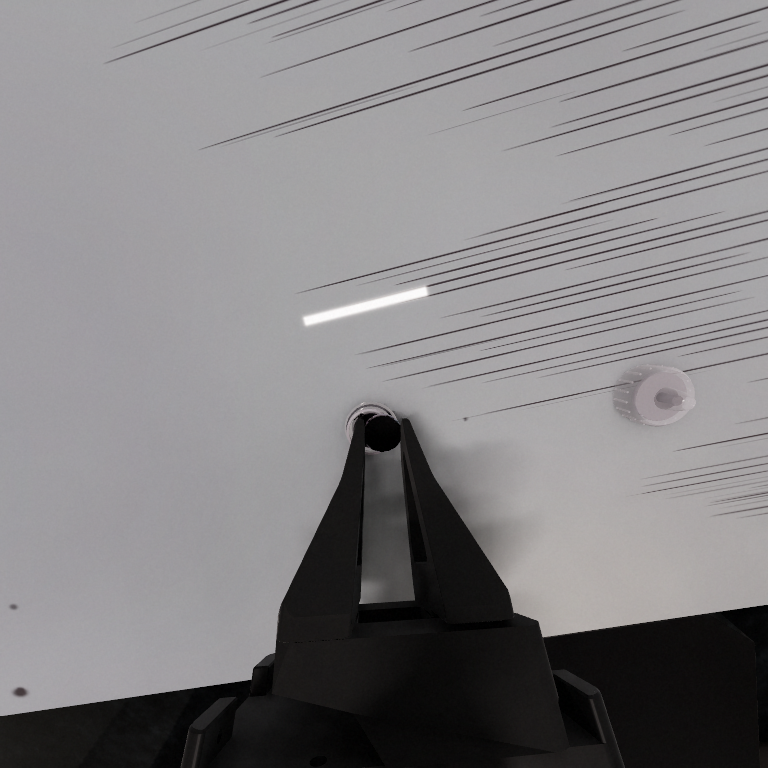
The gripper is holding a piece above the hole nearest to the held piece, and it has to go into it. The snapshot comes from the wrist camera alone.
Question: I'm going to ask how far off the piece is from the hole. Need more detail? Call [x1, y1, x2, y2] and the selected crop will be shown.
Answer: [320, 380, 440, 500]
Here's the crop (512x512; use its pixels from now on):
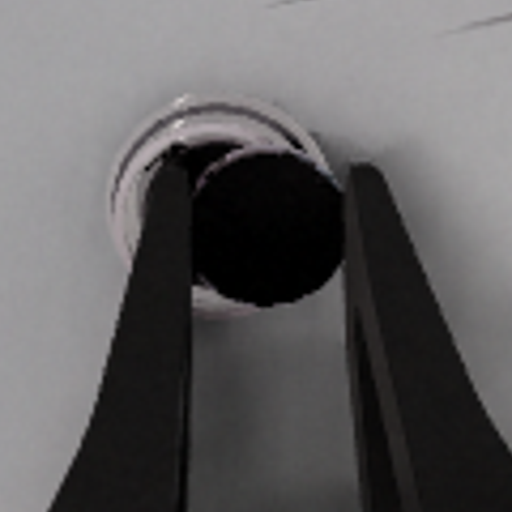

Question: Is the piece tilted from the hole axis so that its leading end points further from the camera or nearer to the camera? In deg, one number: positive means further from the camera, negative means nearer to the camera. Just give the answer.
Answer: 0

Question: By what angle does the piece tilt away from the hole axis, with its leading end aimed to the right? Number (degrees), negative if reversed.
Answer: -6

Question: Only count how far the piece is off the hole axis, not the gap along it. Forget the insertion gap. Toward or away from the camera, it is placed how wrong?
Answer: Too much toward the camera

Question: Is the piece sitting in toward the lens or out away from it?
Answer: in

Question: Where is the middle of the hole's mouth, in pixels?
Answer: (214, 222)

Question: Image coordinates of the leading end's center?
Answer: (266, 221)

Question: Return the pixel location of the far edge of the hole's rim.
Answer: (197, 306)

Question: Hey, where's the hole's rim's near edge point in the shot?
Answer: (232, 136)

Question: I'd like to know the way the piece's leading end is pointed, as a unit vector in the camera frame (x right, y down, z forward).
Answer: [-0.06, -0.19, 0.98]

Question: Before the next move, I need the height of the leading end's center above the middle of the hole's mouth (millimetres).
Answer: 3 mm

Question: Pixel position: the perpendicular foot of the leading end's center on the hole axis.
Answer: (212, 229)

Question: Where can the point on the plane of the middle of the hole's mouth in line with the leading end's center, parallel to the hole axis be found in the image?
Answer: (267, 213)
